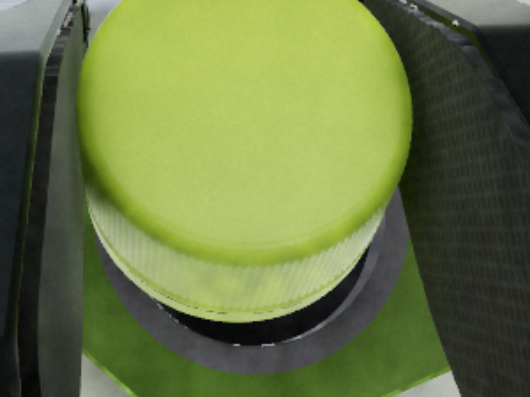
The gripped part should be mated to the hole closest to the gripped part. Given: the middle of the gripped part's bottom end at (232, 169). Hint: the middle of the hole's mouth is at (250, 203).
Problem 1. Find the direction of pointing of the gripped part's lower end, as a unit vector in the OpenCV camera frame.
[-0.02, 0.56, 0.83]
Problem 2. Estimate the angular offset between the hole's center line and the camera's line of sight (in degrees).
7
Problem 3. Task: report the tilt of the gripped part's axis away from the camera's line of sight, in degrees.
21
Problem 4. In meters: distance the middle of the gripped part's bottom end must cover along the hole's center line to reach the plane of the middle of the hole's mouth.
Hard to tell when looking along the axis: probably 0.019 to 0.033 m. A look from the side would help.
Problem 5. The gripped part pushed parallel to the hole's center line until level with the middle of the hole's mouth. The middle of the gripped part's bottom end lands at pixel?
(229, 197)
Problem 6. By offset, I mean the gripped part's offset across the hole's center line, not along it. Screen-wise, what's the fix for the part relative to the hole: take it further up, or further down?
Take it further down on the screen.
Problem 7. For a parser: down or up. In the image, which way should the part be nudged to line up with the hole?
down
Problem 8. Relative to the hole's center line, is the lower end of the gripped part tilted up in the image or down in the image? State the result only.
Down
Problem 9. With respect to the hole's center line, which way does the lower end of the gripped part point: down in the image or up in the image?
Down
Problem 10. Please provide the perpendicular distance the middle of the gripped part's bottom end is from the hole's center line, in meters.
0.003
